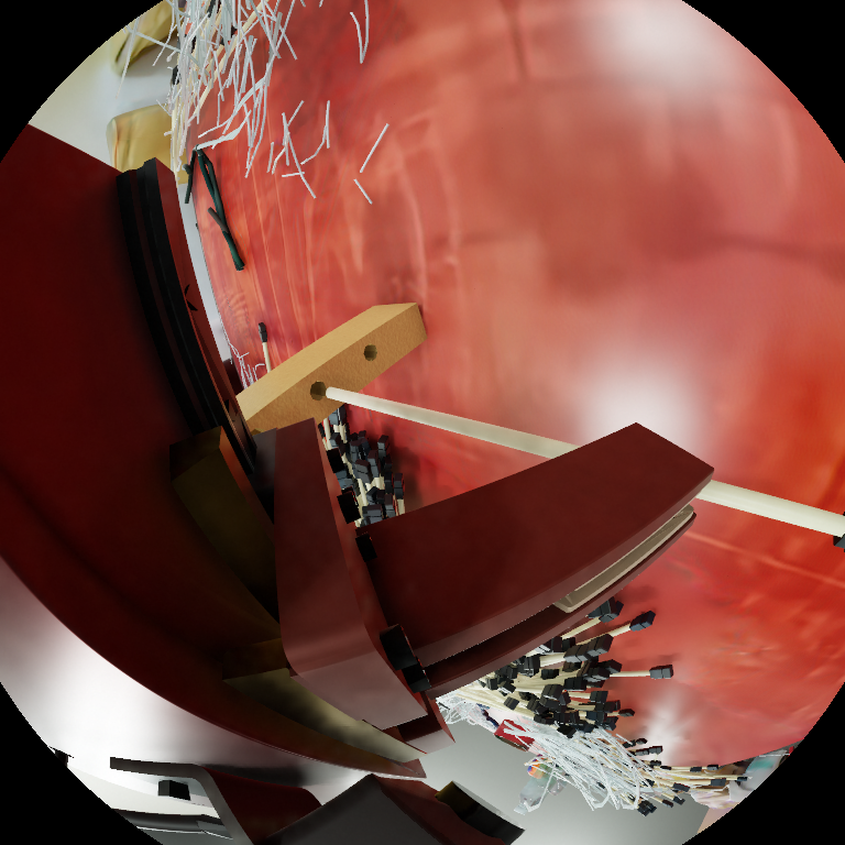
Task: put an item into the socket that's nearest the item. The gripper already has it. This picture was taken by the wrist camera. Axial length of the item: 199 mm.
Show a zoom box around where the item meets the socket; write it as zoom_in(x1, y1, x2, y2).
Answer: zoom_in(270, 320, 390, 440)
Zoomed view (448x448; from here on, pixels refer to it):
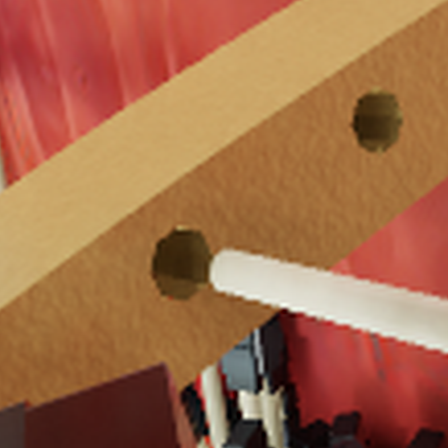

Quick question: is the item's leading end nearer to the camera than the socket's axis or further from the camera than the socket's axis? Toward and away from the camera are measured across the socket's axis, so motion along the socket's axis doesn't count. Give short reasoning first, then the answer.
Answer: Leading end at (227, 270), socket at (182, 264)
Gap along the axis ≈ 12.0 mm
Pushed straight in, it lands at (172, 259)
Its miss has a component of 10.2 px nearer to the camera
Scale that way ≈ 6.79 px/mm
Offset = 10.2 / 6.79 = 1.5 mm
Final answer: Nearer

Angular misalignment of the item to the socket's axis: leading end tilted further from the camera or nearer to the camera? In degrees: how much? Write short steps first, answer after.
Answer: If it were straight, the item would be seen about 35° from end-on
It's seen about 35° from end-on
Its rear end leans 35 - 35 = 0°
Final answer: 0°
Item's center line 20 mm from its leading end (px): (335, 297)
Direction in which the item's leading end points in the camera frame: [-0.75, -0.20, 0.63]
